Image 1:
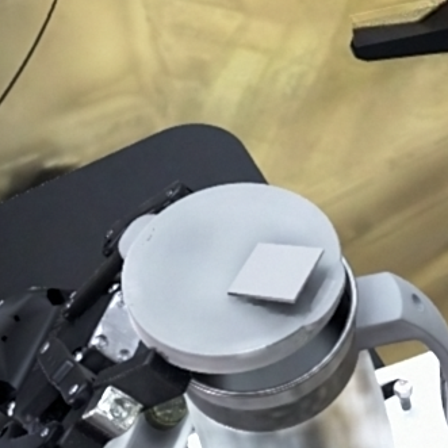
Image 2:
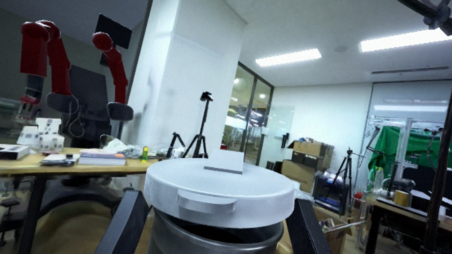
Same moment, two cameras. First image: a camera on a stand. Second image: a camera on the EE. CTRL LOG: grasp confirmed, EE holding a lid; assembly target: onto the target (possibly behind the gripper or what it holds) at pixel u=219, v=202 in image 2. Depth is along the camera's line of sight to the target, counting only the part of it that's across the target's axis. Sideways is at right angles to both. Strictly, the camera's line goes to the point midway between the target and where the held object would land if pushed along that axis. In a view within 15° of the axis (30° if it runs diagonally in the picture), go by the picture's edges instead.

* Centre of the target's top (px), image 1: [255, 303]
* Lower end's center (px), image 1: [236, 282]
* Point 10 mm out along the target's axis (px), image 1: [251, 290]
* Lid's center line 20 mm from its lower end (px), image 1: [229, 251]
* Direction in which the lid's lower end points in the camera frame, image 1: [0.02, 0.70, 0.72]
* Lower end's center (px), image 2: [219, 190]
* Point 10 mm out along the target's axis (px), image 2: [222, 187]
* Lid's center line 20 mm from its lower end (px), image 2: [223, 158]
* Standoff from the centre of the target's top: 10.3 mm
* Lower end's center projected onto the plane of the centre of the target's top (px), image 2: [216, 206]
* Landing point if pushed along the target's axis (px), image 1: [241, 296]
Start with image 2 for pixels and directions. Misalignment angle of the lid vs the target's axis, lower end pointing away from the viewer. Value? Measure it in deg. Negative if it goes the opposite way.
0
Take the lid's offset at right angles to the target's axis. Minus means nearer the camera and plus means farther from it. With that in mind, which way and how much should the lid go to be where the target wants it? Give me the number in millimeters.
+7.2 mm
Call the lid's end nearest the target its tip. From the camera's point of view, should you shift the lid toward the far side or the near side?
The far side
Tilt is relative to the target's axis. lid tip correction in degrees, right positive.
-5
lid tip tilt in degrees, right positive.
5
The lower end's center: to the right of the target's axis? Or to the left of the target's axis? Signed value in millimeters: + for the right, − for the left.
-1.5
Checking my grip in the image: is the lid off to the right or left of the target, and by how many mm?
Left, 1.5 mm
